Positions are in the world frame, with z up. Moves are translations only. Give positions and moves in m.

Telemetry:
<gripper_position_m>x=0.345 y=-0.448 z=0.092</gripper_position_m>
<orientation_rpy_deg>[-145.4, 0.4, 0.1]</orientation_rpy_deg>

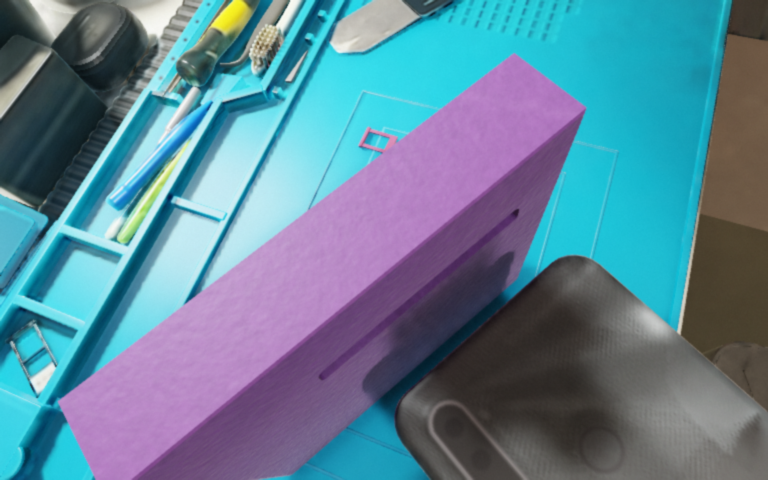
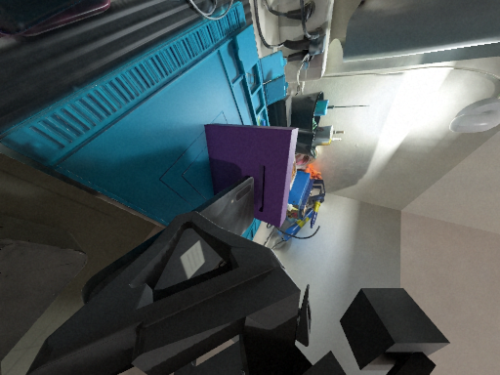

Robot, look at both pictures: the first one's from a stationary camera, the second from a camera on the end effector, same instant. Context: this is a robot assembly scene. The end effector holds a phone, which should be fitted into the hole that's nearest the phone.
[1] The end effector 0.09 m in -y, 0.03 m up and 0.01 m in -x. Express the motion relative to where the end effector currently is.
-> x=-0.010 y=-0.090 z=0.030
